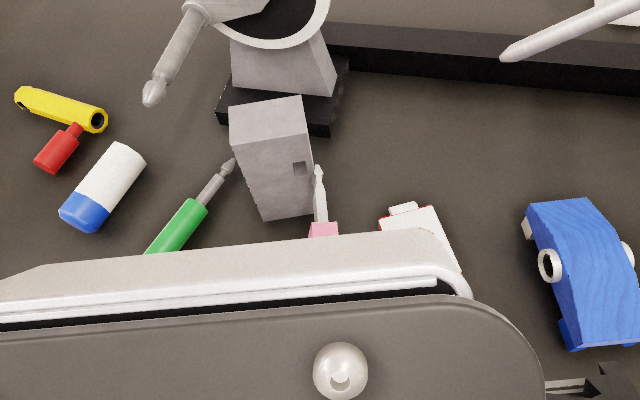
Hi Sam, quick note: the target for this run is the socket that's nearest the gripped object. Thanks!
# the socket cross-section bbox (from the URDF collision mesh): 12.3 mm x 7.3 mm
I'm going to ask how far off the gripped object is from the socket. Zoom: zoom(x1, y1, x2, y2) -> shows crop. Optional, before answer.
zoom(270, 130, 380, 240)
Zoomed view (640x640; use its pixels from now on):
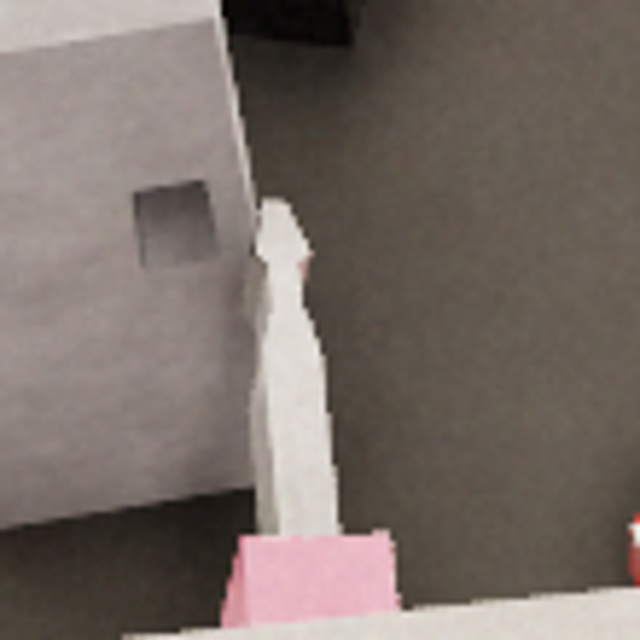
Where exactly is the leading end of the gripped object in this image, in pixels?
[269, 221]
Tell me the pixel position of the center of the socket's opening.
[173, 226]
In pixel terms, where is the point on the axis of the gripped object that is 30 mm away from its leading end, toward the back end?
[297, 521]
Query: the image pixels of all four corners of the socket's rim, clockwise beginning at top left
[122, 193], [205, 179], [222, 258], [142, 271]
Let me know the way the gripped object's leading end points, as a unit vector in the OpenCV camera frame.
[-0.08, -0.86, 0.50]
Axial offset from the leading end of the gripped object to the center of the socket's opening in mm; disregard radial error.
0.5 mm
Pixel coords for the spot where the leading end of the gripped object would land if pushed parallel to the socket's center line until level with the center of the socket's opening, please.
[268, 216]
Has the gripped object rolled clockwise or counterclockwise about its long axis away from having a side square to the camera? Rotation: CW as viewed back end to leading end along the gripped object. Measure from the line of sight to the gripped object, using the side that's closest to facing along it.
Clockwise
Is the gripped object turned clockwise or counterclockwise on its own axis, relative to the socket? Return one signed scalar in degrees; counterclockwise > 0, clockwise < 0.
-13
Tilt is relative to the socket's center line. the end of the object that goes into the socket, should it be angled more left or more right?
left
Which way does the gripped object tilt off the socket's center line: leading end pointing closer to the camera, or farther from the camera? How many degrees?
Closer, 1°
